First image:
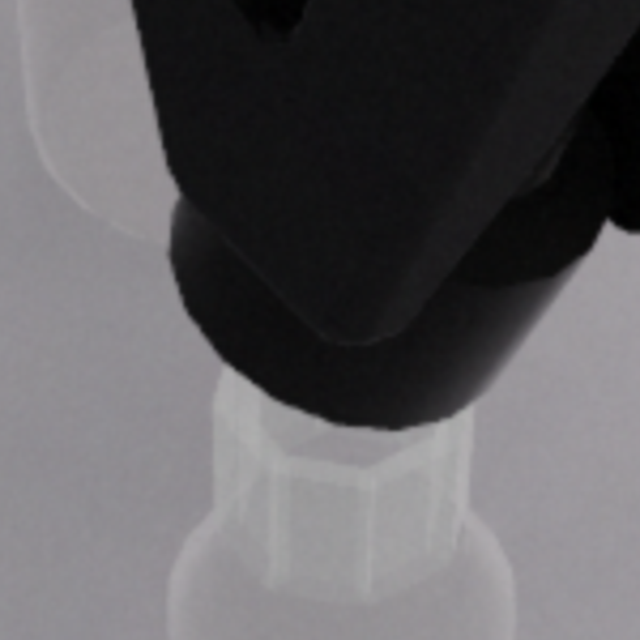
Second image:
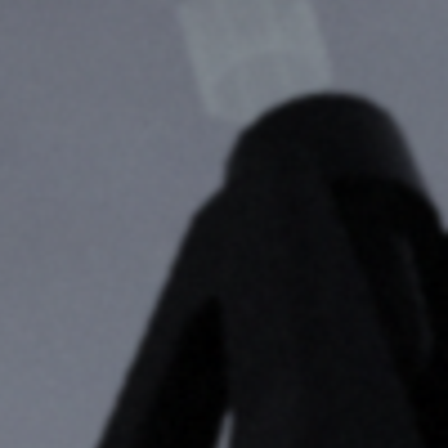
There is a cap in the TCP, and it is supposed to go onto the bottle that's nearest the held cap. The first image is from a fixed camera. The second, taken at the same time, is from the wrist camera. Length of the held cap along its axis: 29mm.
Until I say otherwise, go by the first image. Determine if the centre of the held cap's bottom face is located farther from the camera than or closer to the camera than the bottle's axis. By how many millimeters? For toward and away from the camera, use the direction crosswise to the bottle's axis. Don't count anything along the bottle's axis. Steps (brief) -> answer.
The first image: leading end at [344, 279], bottle at [347, 387]
The second image: leading end at [316, 169], bottle at [266, 84]
Let g be the gap along the axis, d the offset away from the first image's camera, and s the offset to the right in the first image
s ≈ -0.2 mm
In the first image it looks 5.5 mm out along the axis: 0.64 g + 0.77 d = 5.5
In the second image it looks 2.3 mm across the axis (right is positive): -0.98 d - 0.18 s = 2.3
Solving: g = 11.4 mm, d = -2.3 mm
=> Closer, 2.3 mm
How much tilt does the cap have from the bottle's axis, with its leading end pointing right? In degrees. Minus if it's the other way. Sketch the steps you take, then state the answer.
Leading end at [344, 279]
10 mm back along its center line: [419, 167]
If it were straight, that would be at [345, 144]
The difference has a component of 73.9 px right
At about 20.89 px/mm, that's 73.9 / 20.89 = 3.5 mm
Its tail end leans asin(3.5 / 10) = 20° that way, so its leading end points left
=> -20
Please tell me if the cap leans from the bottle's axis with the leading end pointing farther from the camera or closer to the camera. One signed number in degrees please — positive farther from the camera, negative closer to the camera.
4
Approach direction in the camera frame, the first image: [-0.19, 0.62, 0.76]
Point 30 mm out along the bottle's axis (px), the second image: [346, 346]
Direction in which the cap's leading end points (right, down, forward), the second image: [-0.23, -0.57, 0.79]
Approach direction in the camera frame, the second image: [-0.28, -0.81, 0.52]
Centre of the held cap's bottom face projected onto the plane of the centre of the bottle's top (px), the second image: [287, 76]
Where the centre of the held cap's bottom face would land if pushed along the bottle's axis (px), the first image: [343, 419]
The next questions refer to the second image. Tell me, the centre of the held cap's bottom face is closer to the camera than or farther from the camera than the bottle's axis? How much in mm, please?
Closer, 0.2 mm
